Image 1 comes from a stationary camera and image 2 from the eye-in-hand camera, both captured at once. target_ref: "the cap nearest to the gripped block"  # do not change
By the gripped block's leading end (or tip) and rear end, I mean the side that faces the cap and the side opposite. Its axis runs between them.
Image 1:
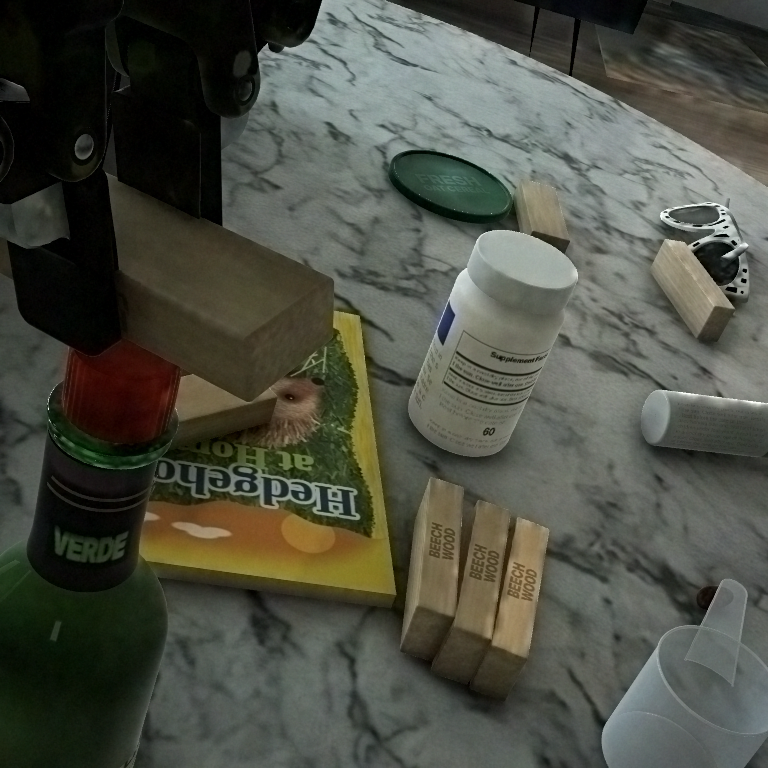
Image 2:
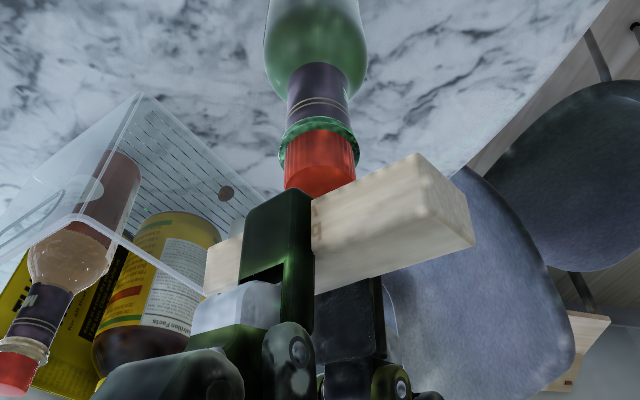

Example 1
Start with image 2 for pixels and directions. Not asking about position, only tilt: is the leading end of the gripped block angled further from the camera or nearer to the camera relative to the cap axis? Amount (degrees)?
13 deg nearer

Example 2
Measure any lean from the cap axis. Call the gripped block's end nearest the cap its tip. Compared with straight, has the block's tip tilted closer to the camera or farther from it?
Closer to the camera.

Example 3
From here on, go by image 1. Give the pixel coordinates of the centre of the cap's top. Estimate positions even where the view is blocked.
[128, 344]

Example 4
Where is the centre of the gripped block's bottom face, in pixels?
[140, 297]

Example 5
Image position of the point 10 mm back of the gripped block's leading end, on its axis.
[137, 255]

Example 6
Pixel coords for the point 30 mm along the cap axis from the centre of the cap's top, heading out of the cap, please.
[154, 217]

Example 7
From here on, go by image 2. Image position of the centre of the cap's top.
[320, 193]

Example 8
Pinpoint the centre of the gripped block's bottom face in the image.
[321, 221]

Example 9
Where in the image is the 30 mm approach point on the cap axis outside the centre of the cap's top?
[321, 275]

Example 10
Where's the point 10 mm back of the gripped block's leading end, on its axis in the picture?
[322, 253]

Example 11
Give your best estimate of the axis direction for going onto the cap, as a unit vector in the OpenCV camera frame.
[-0.01, -0.71, 0.70]

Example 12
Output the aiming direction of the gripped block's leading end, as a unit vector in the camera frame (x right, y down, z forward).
[-0.02, -0.85, 0.52]

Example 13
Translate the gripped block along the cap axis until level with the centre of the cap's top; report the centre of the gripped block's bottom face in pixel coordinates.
[321, 192]

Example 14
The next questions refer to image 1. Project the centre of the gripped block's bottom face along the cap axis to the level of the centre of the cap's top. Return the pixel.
[130, 346]
